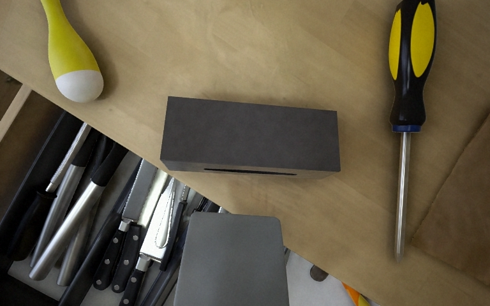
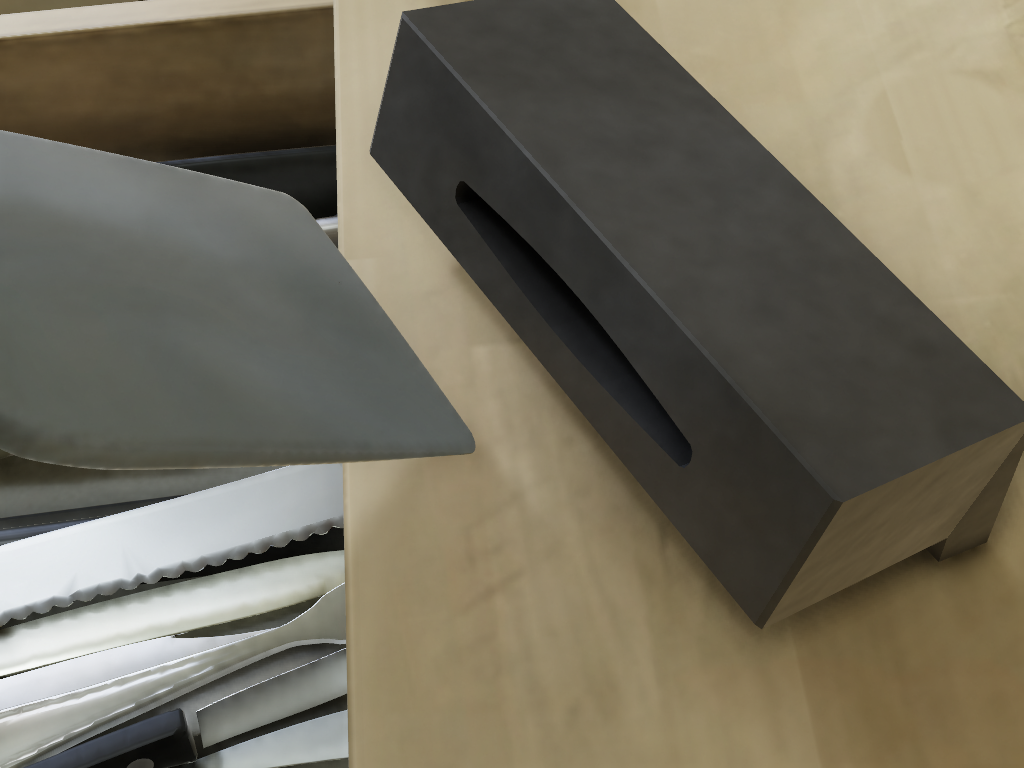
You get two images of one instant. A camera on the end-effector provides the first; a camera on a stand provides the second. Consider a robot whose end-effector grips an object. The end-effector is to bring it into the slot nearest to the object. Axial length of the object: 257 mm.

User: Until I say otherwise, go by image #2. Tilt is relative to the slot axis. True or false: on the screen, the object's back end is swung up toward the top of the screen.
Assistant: True
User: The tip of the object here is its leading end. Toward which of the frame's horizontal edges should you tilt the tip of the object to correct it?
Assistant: Toward the top edge
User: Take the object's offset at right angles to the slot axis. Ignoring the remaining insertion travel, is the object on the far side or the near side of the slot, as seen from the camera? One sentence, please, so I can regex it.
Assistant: It is on the far side.
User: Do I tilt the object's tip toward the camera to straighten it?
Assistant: Yes.
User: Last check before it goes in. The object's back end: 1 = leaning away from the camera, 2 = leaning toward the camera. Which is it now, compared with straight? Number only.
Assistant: 2
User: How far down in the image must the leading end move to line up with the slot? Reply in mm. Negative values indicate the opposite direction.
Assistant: 7
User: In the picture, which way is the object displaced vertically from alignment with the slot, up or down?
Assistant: Up
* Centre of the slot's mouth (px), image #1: (251, 171)
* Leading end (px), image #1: (236, 213)
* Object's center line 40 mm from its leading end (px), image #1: (233, 286)
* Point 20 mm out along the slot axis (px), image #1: (250, 203)
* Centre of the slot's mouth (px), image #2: (566, 315)
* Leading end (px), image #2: (385, 315)
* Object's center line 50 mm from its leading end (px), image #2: (77, 288)
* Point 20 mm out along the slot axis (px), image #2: (455, 349)
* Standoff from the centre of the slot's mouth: 27 mm
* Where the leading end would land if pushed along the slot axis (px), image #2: (535, 272)
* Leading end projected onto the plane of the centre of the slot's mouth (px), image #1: (238, 170)
